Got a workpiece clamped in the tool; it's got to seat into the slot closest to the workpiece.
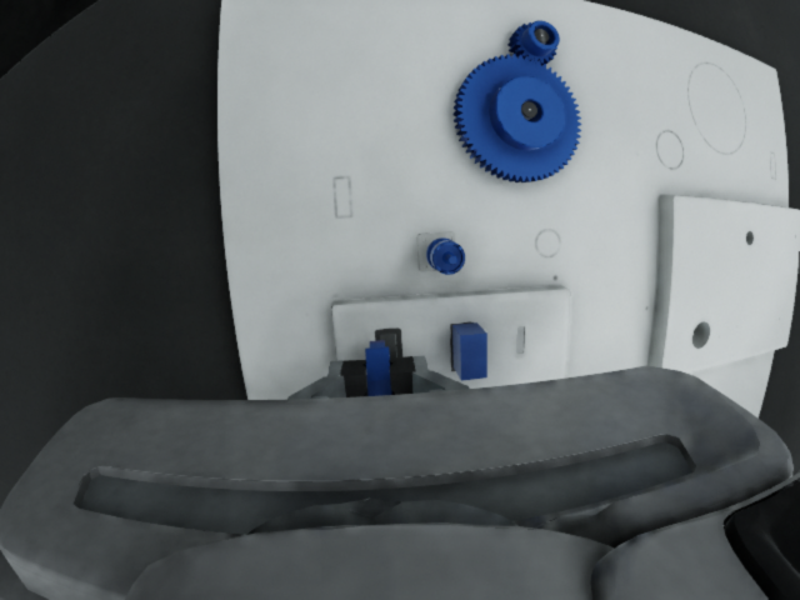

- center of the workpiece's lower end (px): (378, 359)
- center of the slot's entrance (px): (389, 353)
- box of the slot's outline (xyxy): [379, 333, 398, 373]
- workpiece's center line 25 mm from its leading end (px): (379, 389)
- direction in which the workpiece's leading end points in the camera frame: [-0.06, -0.32, 0.94]
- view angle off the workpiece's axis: 27°
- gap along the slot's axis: 10.4 mm
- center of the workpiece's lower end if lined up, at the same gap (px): (390, 361)
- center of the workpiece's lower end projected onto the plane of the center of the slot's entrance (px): (378, 351)

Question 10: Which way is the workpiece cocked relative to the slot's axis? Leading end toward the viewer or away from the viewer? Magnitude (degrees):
toward, 7°

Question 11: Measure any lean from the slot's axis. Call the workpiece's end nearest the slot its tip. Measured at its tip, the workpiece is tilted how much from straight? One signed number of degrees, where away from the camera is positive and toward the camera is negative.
-7°

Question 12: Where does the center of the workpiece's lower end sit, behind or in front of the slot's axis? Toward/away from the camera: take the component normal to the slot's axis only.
in front

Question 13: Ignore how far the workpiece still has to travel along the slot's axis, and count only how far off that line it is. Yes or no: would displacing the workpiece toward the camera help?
No
